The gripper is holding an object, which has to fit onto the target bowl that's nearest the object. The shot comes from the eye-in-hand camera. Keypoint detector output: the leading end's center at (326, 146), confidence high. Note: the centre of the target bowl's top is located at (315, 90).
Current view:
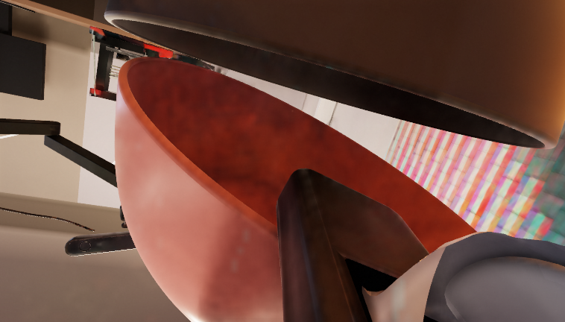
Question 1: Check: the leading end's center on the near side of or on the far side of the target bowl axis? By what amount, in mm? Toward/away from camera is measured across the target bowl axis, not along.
Unclear from this view: probably between 34 mm to the near side and 6 mm to the near side. A closer look or another angle would help.

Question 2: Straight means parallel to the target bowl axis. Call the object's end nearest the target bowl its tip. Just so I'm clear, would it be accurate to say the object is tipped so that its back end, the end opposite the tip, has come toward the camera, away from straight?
No

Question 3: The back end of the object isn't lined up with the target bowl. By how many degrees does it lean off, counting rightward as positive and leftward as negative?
-13°

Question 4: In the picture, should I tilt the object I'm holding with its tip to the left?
Yes
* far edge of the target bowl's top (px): (319, 96)
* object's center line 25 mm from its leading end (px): (300, 188)
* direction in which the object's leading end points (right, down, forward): [0.47, -0.82, -0.32]
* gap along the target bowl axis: 23 mm
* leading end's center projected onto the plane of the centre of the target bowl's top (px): (343, 97)
